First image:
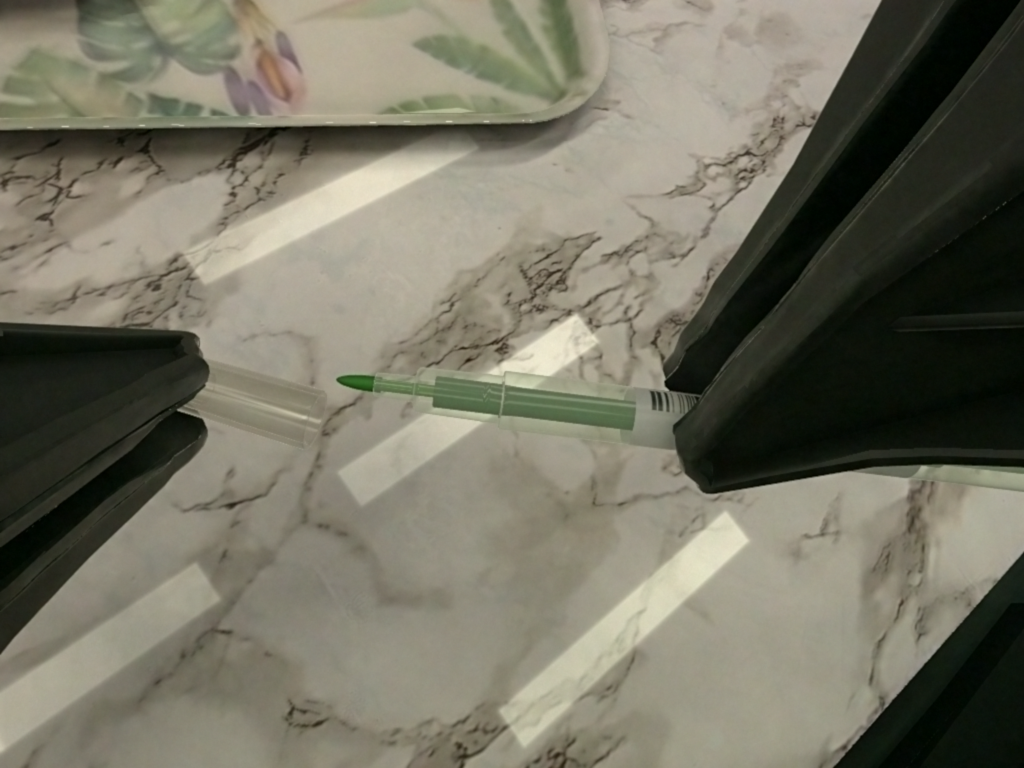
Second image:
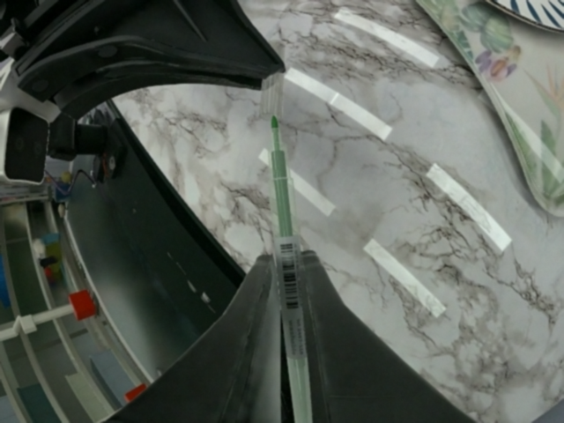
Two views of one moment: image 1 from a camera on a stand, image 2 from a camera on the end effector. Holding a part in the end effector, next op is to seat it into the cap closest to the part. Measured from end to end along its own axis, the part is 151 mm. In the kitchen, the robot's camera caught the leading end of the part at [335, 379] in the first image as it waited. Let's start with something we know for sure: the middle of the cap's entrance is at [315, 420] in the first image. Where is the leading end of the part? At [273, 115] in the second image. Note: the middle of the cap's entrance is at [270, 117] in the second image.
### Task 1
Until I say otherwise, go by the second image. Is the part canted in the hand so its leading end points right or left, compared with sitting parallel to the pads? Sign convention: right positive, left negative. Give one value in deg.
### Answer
-0.1
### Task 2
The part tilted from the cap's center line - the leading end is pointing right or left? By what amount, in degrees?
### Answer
Left, 8.6 deg
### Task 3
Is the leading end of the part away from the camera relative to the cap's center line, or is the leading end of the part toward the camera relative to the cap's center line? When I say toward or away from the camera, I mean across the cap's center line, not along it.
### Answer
Toward
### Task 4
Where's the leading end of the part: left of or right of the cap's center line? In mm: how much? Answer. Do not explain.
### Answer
Right, 1.4 mm
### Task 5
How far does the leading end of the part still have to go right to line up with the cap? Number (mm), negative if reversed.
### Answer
-1.4
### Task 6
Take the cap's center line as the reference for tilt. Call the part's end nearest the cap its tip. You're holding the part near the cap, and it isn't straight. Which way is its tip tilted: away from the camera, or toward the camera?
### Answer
away
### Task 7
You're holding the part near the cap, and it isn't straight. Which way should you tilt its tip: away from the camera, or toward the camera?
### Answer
toward
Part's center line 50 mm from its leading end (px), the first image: [637, 416]
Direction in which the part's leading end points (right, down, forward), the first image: [-0.99, -0.12, -0.08]
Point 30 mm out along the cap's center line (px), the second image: [266, 184]
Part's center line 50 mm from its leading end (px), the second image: [286, 240]
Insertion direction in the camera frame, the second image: [0.05, -1.00, -0.03]
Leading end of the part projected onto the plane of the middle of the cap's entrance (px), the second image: [274, 110]
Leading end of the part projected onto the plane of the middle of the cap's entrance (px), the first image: [321, 375]
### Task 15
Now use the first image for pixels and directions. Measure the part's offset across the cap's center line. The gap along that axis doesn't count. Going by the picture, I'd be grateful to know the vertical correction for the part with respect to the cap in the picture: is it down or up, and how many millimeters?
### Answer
Down, 7.4 mm
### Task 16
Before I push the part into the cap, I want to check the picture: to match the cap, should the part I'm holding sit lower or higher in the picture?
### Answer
lower
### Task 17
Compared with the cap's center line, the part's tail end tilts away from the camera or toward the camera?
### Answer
Away
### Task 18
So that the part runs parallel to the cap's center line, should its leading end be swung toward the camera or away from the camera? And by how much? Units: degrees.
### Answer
Away, 2.9 deg
